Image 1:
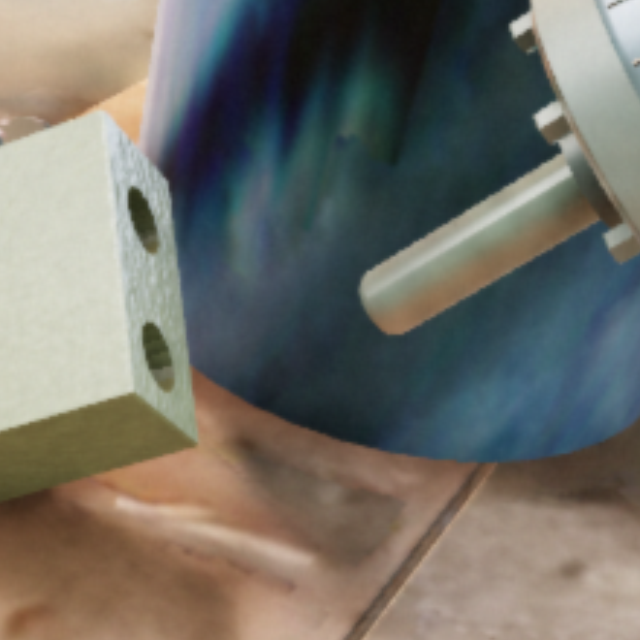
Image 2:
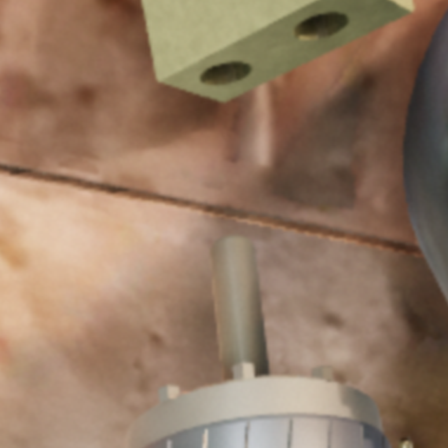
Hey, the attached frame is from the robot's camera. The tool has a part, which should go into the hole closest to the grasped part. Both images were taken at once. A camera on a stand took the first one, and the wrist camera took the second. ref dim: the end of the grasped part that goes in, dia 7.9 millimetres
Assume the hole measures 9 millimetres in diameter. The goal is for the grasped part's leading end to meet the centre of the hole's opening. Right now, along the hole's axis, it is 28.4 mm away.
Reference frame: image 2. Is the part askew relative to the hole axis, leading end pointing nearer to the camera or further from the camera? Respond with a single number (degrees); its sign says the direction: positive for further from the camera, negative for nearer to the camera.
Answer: 17

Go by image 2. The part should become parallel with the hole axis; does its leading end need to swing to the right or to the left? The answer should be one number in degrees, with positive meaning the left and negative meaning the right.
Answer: 3

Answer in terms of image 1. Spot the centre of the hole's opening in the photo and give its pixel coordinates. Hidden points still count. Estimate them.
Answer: (158, 357)

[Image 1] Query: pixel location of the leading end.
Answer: (377, 307)

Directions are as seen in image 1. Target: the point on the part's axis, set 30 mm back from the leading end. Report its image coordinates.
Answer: (610, 168)

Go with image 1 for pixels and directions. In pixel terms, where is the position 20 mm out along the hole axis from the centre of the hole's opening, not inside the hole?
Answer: (311, 310)

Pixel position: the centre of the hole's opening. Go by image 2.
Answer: (225, 73)

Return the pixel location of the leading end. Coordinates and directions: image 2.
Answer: (231, 245)

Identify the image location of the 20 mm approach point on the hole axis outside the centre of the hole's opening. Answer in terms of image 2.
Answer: (246, 192)

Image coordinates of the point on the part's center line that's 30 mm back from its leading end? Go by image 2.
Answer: (249, 407)

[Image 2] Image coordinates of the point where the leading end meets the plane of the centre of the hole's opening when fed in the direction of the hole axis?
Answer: (201, 78)

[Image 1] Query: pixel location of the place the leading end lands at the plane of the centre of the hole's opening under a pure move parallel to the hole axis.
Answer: (152, 374)

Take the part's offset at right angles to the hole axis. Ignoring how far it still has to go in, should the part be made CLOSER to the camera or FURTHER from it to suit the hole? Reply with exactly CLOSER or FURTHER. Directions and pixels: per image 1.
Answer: FURTHER

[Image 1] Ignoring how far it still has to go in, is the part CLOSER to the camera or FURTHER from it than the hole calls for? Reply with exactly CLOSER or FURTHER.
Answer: CLOSER

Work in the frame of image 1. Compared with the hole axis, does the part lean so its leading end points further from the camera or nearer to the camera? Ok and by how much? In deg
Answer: further, 11°

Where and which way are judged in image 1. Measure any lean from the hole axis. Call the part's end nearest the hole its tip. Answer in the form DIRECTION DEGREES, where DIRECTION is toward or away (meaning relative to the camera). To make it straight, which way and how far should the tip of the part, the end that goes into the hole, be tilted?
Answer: toward 11
